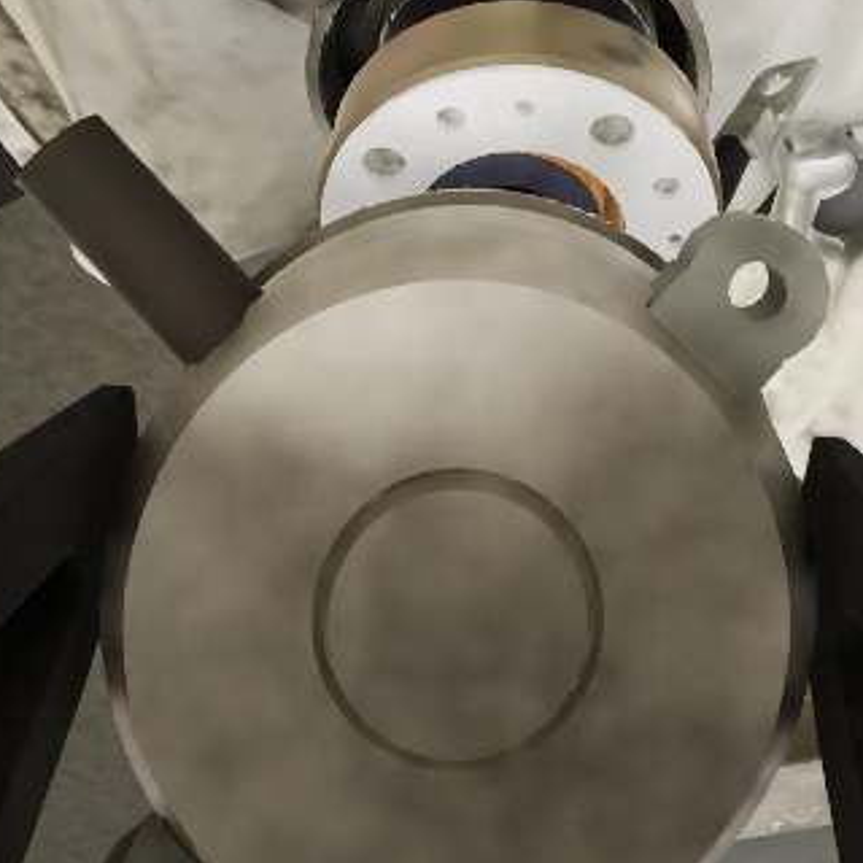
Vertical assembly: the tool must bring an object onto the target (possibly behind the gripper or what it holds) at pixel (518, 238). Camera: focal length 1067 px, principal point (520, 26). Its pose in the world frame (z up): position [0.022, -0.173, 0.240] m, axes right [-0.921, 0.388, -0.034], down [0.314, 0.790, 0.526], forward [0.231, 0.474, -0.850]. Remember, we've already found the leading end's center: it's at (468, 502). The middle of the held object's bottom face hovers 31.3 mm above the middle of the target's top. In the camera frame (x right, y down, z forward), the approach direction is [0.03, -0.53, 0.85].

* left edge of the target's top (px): (318, 224)
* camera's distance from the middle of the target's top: 14.2 cm
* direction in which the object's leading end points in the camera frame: [-0.02, 0.08, 1.00]
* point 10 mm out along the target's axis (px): (515, 294)
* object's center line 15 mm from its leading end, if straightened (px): (457, 639)
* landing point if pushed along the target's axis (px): (485, 293)
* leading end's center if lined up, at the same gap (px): (507, 444)
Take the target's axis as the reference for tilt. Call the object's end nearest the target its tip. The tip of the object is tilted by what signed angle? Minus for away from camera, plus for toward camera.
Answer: -36.3°
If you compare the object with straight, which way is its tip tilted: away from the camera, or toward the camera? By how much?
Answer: Away from the camera, 36.3 degrees
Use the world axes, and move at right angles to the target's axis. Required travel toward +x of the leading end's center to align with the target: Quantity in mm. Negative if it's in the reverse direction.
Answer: -8.1
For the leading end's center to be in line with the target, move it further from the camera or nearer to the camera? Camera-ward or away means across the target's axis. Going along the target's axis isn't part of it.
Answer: nearer
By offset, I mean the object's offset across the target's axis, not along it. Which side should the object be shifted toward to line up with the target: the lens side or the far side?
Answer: the lens side
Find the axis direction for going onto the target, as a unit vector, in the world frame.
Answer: [0.00, 0.00, -1.00]
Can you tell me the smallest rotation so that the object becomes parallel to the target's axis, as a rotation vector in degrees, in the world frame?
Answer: [-32, 17, 0]
